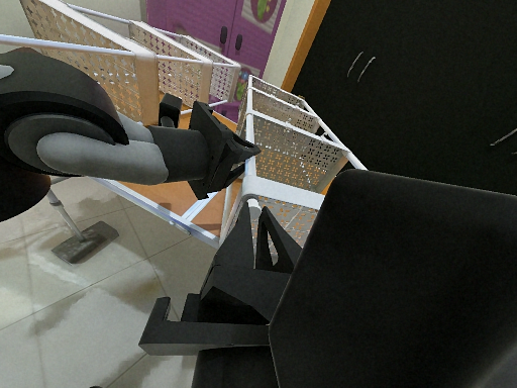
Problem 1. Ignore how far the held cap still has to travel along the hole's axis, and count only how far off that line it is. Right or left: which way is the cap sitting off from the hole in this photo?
right
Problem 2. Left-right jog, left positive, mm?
1.8 mm
